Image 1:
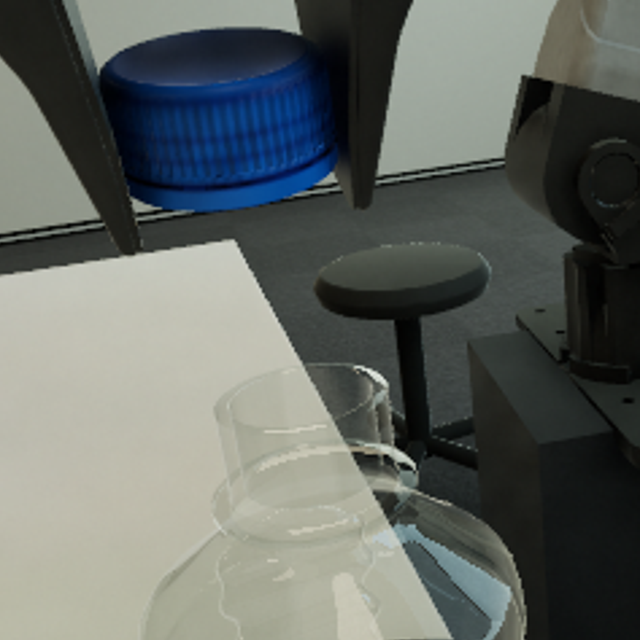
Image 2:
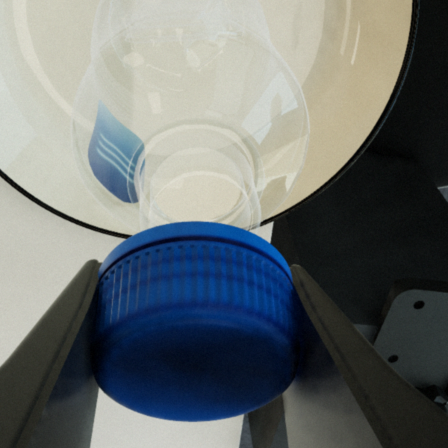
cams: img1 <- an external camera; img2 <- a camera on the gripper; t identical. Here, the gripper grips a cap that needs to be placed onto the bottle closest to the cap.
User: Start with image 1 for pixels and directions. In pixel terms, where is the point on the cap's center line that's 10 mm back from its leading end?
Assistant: (219, 100)
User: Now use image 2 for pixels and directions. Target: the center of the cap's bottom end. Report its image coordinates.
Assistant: (194, 288)
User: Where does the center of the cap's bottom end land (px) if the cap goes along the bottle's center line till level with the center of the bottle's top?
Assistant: (185, 182)
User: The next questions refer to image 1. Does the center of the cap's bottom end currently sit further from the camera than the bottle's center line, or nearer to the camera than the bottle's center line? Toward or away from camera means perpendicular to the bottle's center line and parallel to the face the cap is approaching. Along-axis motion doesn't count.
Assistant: Further
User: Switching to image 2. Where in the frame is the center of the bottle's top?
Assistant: (200, 220)
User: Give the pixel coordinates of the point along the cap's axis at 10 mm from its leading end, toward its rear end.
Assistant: (195, 339)
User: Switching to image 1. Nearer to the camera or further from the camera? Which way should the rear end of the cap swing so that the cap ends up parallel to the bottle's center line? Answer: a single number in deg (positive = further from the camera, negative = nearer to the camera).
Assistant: 12.8
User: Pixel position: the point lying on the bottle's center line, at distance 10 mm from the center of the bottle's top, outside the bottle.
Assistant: (291, 334)
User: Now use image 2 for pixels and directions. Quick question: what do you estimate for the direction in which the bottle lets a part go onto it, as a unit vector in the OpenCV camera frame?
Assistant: [-0.09, -0.57, 0.82]
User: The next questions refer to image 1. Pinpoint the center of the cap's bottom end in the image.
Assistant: (231, 165)
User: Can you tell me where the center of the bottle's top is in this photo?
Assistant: (301, 394)
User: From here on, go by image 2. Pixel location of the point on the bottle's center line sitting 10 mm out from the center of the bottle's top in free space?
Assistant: (203, 247)
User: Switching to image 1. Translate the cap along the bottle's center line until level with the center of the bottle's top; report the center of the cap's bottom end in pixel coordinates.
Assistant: (267, 378)
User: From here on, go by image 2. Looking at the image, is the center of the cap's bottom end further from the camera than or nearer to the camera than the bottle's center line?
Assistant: Nearer
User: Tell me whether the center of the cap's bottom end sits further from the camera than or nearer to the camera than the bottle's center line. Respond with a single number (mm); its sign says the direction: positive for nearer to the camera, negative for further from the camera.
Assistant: 10
